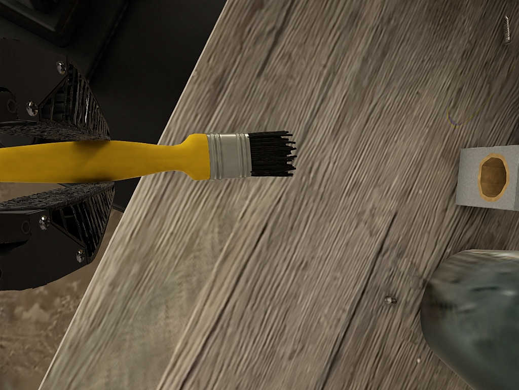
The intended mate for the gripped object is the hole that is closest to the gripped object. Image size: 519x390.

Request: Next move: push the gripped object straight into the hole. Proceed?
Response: No. Swing the gripped object's back end 7° toward the top of the picture and 13° away from the viewer, pivoting on its leading end. Then slide it straight in.
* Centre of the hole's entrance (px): [493, 177]
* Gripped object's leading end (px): [289, 153]
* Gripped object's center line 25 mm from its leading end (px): [255, 154]
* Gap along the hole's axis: 173 mm
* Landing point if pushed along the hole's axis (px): [493, 176]
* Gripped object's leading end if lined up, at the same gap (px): [289, 154]
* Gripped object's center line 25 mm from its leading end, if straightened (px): [252, 149]
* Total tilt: 15°
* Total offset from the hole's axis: 1 mm
